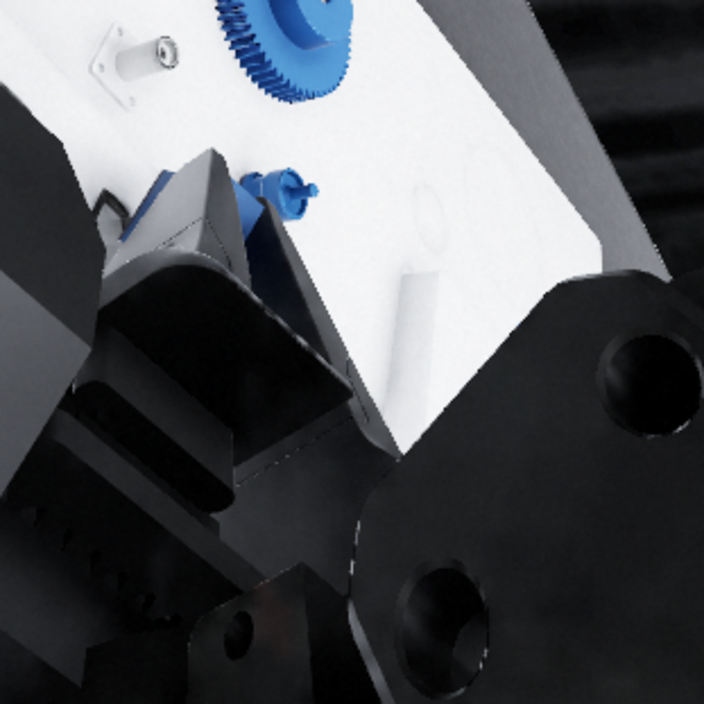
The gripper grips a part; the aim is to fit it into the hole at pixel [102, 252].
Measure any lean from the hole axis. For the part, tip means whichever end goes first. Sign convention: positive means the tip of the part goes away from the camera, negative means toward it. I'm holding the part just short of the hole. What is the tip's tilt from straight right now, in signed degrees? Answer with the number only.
18
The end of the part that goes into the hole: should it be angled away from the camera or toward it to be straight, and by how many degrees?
Toward the camera, 18°
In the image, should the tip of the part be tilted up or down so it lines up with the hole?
down
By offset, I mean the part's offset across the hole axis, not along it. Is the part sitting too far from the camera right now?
Yes
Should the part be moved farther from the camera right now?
No
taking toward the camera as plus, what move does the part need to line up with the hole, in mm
+8.8 mm
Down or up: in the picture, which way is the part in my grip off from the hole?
up
